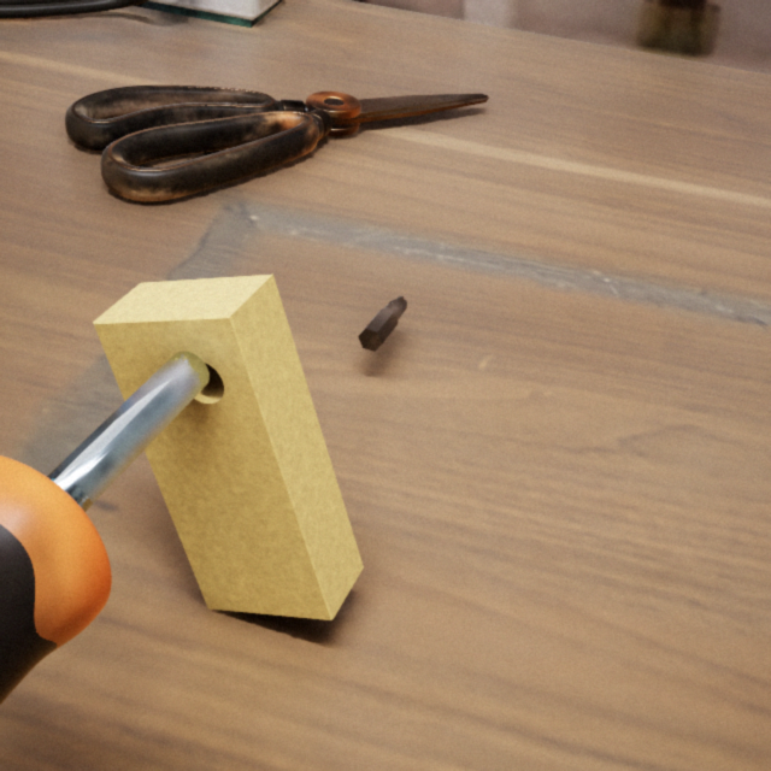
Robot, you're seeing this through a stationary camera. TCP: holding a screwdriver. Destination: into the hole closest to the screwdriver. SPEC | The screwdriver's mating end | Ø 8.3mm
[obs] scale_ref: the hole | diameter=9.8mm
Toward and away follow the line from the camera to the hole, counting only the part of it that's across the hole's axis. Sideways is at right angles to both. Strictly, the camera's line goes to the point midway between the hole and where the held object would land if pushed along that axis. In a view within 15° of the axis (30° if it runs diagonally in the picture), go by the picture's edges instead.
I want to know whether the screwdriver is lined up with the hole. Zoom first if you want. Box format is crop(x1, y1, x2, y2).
crop(110, 290, 310, 490)
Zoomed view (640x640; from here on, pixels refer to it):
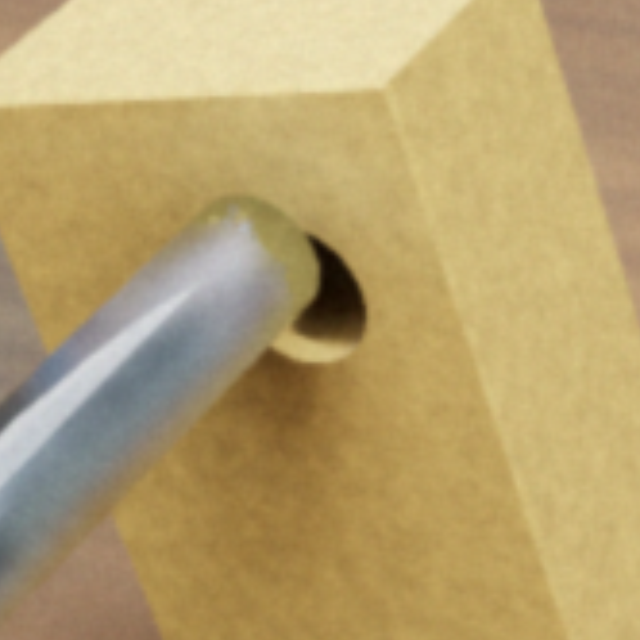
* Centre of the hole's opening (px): (294, 293)
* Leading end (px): (259, 253)
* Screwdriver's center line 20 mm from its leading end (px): (71, 442)
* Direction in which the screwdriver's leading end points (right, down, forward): [0.37, -0.52, 0.77]
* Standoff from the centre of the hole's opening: 2 mm
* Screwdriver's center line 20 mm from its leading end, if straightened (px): (73, 439)
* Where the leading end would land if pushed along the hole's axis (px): (276, 236)
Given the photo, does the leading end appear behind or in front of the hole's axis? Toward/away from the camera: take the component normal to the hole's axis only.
In front
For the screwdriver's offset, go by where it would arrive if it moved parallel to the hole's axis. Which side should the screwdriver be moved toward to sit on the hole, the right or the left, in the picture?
right
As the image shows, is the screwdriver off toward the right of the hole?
No
